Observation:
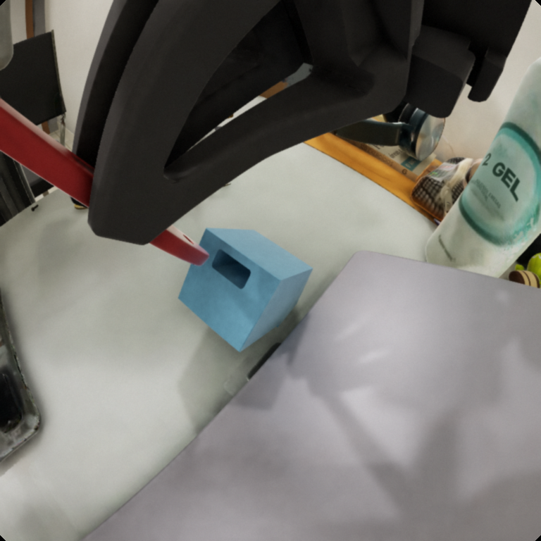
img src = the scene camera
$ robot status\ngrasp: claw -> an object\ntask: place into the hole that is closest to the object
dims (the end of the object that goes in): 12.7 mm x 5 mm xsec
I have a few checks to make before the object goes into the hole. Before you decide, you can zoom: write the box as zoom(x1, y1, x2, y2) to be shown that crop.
zoom(120, 190, 260, 330)
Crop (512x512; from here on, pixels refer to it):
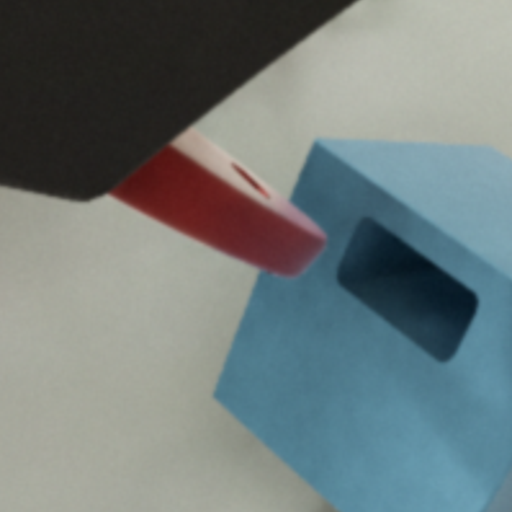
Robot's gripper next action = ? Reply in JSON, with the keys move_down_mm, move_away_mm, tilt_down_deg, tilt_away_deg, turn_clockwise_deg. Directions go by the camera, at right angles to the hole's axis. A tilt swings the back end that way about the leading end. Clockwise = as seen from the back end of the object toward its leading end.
{"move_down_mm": 4.8, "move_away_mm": -6.4, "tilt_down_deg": 18, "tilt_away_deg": 16, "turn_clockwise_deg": -7}
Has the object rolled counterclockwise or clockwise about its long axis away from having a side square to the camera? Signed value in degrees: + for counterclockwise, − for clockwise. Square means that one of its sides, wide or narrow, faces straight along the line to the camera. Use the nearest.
-13
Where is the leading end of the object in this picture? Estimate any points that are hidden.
(307, 251)
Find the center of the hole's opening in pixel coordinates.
(404, 288)
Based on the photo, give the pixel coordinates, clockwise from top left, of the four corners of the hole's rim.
(362, 211), (483, 299), (447, 368), (332, 279)
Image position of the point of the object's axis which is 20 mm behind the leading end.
(193, 181)
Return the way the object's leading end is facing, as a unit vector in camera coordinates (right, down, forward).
[0.21, 0.23, 0.95]
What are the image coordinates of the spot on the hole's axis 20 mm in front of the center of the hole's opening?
(262, 315)
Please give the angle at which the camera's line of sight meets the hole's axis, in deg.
35°
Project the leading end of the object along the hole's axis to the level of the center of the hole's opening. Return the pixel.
(344, 247)
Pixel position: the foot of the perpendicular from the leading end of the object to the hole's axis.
(368, 295)
